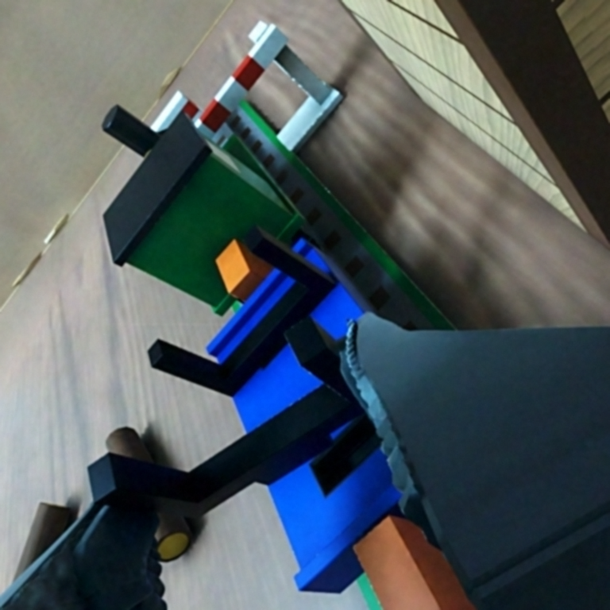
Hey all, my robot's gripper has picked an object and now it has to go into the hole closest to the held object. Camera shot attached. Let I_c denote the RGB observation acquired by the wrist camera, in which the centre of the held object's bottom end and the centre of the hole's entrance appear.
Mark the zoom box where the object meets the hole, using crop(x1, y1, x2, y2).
crop(140, 230, 520, 610)
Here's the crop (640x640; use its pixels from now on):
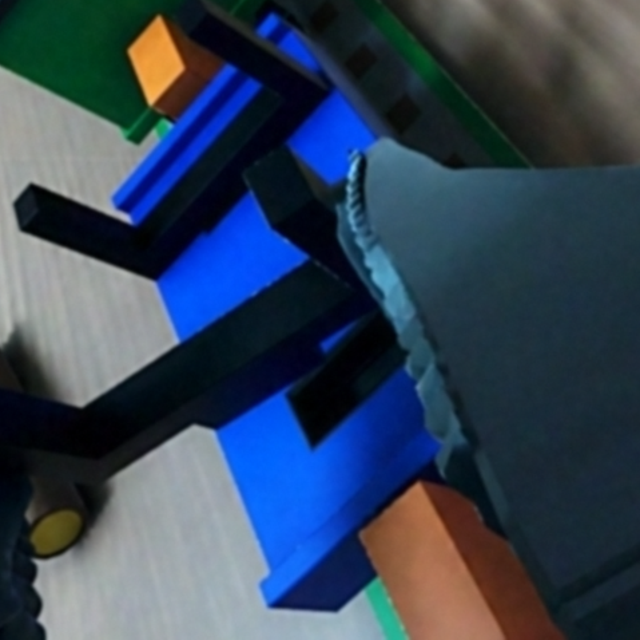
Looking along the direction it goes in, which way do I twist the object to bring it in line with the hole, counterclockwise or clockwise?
Twist it 6.5° counterclockwise.
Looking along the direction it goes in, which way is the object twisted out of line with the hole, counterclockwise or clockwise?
It's twisted 6.5° clockwise out of line.
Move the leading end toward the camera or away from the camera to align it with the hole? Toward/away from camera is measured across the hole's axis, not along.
toward
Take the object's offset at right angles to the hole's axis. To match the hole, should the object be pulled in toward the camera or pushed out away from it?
Pulled in
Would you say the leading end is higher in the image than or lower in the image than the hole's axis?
lower
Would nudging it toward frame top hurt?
No
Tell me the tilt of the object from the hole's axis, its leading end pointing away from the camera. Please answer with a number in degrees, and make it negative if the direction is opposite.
+16.3
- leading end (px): (267, 375)
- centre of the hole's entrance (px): (346, 375)
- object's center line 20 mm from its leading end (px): (202, 347)
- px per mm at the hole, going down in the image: 6.4
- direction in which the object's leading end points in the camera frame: [0.42, 0.41, 0.81]
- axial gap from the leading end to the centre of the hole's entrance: 17 mm
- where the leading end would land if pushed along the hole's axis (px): (336, 396)
